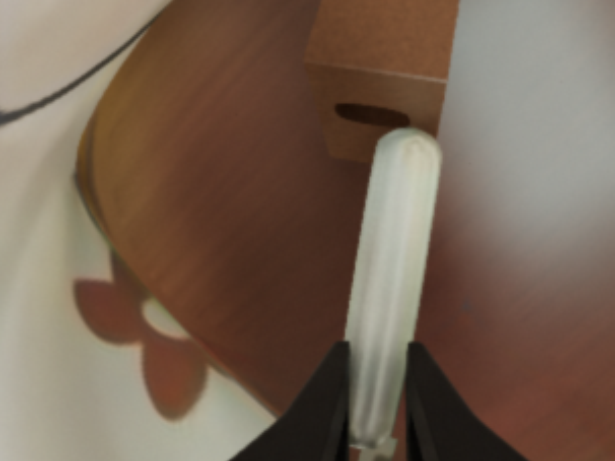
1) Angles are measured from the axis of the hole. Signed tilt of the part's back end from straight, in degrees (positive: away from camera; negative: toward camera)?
-11°
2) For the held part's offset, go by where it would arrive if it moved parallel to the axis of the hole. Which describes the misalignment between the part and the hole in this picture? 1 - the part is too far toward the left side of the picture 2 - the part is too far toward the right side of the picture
2
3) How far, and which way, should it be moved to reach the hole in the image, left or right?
11.5 mm left
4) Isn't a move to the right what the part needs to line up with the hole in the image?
No
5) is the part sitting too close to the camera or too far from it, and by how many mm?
too far from the camera, 1.9 mm
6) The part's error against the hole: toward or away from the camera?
Away
